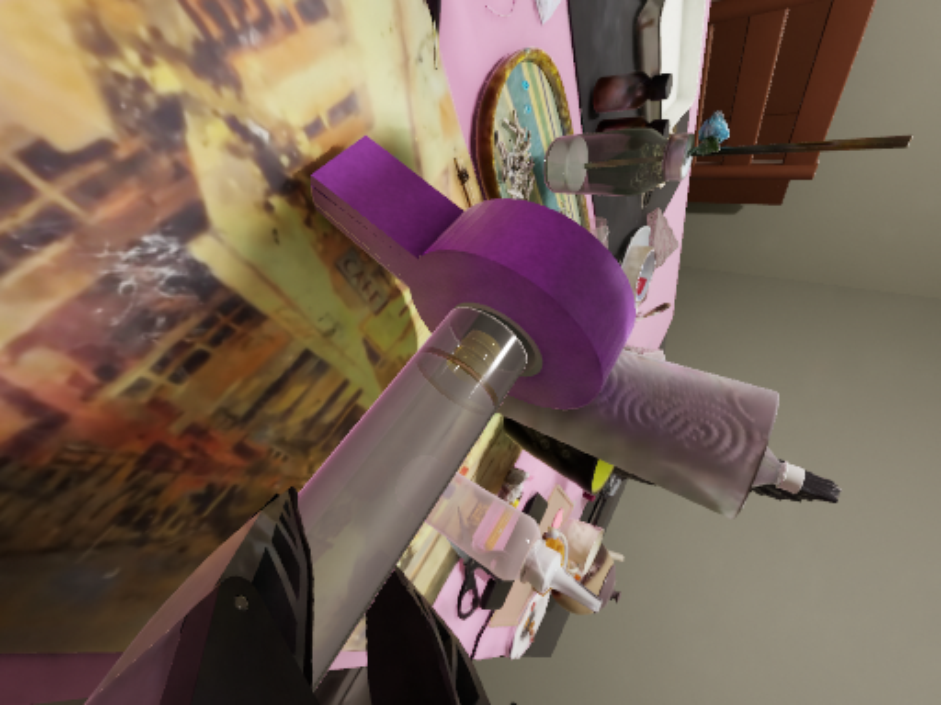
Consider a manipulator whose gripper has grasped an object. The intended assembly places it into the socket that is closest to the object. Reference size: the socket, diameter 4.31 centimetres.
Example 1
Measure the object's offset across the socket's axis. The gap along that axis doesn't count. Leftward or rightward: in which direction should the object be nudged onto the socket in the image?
Rightward
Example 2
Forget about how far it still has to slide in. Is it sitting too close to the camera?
Yes
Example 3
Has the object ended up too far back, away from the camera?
No
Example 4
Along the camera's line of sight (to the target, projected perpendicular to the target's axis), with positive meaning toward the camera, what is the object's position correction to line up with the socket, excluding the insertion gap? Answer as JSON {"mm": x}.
{"mm": -5.0}
